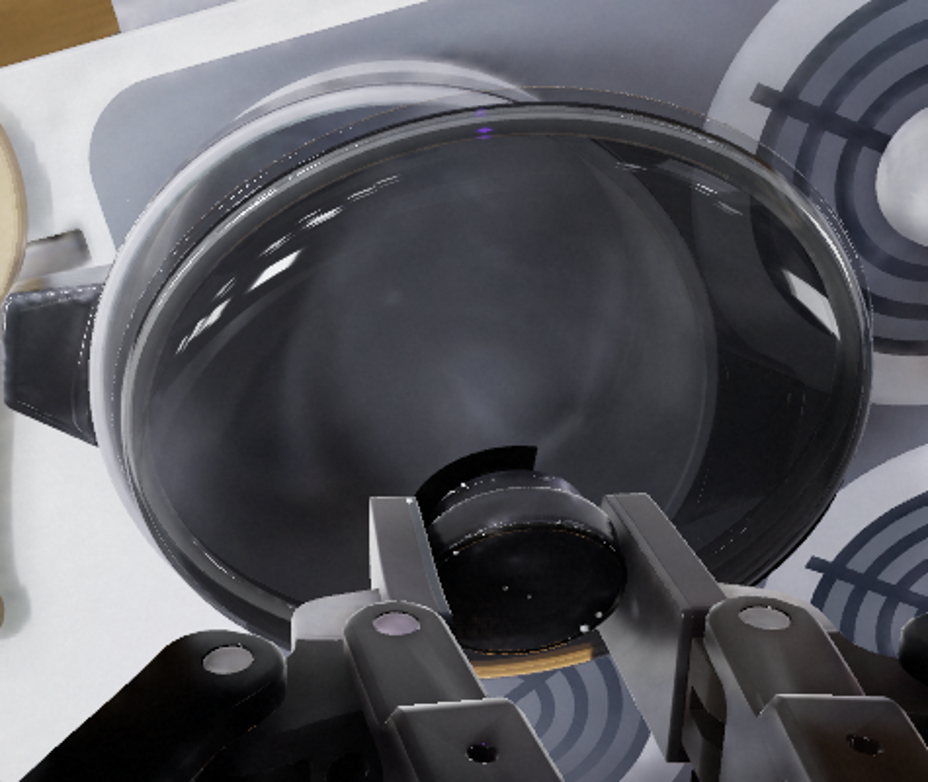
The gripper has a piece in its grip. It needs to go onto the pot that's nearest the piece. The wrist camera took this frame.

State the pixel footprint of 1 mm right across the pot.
5.0
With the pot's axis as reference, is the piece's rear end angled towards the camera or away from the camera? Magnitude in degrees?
away, 19°
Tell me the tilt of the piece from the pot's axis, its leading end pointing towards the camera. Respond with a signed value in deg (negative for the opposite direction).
19
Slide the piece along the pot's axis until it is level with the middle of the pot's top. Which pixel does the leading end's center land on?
(466, 338)
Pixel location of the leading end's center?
(483, 419)
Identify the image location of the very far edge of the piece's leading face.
(497, 632)
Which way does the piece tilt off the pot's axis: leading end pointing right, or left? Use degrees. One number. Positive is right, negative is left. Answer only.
-2
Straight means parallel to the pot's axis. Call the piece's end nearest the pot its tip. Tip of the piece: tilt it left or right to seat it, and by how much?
Right by 2°
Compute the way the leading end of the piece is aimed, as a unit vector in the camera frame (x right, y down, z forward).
[-0.03, -0.68, 0.74]
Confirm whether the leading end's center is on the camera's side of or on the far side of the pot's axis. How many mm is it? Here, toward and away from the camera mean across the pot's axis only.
camera's side, 13 mm
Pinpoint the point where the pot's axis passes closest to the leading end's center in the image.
(402, 496)
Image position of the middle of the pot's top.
(398, 406)
